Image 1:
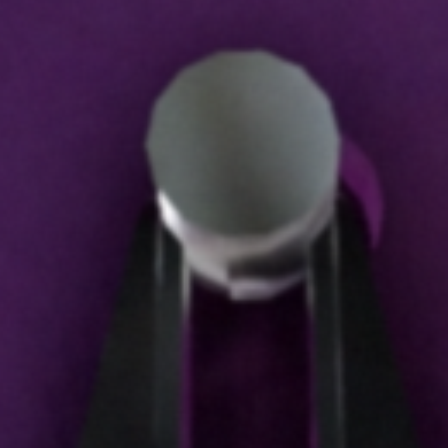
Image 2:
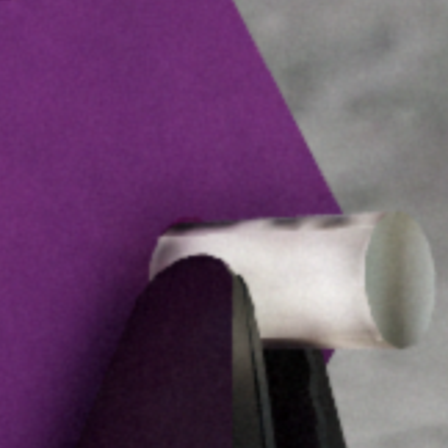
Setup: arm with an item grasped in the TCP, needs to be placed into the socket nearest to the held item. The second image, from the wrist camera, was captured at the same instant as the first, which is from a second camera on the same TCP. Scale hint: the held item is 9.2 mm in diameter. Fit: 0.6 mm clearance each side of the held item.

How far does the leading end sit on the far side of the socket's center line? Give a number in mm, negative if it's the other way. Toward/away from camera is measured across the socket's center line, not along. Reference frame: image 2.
-2.4
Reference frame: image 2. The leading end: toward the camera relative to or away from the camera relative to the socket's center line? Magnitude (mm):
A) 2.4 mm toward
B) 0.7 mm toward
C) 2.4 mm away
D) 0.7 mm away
A
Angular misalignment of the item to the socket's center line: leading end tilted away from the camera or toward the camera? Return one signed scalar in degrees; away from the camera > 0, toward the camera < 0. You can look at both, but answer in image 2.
1
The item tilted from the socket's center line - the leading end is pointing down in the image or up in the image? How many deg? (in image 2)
Down, 1°
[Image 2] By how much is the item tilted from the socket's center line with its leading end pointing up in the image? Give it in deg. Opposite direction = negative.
-1
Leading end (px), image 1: (249, 216)
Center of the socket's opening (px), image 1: (289, 206)
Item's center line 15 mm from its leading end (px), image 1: (243, 155)
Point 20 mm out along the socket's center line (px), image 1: (298, 122)
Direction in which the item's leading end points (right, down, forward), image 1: [0.04, 0.28, 0.96]
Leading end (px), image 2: (188, 283)
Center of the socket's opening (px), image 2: (191, 283)
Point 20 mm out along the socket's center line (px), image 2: (431, 283)
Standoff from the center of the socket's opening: 1.6 mm
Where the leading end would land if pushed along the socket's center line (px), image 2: (171, 283)
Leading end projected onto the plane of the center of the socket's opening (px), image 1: (248, 222)
